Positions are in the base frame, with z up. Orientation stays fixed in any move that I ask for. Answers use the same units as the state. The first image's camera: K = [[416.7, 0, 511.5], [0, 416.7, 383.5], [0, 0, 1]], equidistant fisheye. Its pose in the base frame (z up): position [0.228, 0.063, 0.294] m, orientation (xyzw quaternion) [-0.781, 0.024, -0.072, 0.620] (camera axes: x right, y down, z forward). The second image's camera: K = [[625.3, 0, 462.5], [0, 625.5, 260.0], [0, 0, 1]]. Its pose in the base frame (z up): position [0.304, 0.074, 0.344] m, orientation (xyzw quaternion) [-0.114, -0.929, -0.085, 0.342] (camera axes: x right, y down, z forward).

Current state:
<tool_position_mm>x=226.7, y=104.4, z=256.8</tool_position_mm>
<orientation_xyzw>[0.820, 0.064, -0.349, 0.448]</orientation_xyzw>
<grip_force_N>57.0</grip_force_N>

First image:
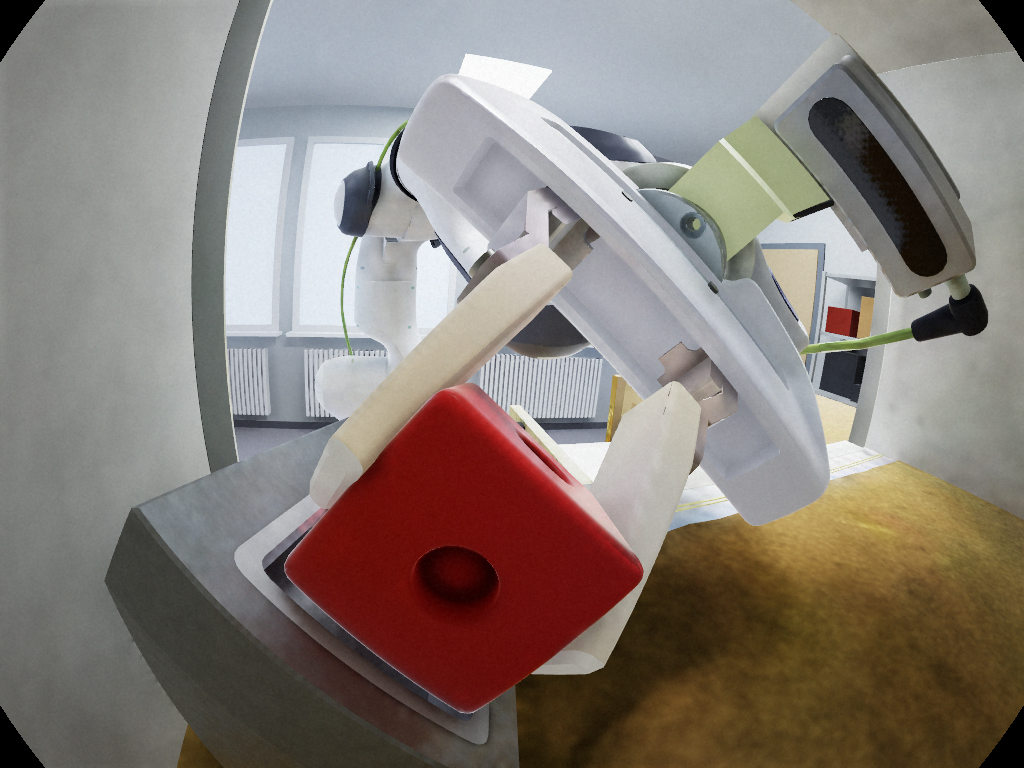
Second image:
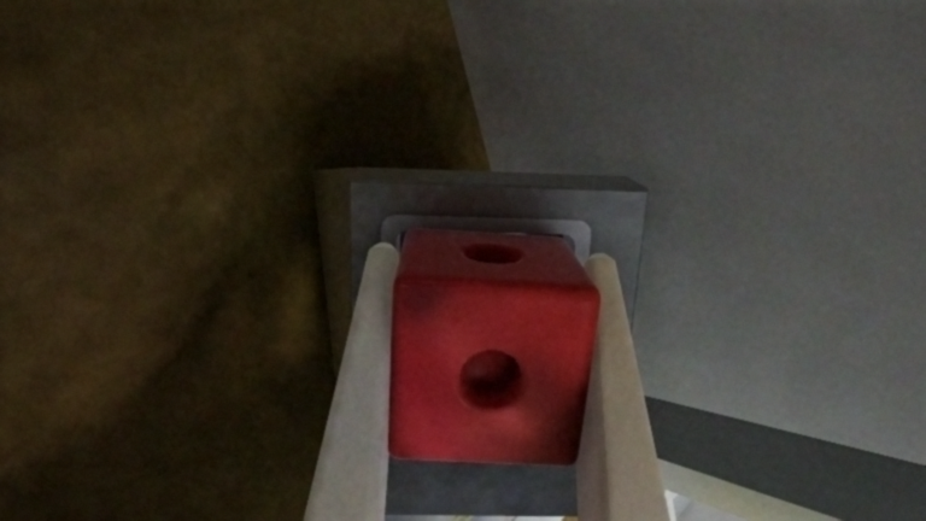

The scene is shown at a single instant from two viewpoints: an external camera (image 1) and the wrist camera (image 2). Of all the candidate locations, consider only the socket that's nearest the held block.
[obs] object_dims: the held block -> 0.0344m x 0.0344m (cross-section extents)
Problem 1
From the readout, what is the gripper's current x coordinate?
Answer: 226.7
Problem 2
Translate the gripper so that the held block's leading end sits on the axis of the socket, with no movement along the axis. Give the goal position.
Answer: x=226.5, y=107.5, z=256.8
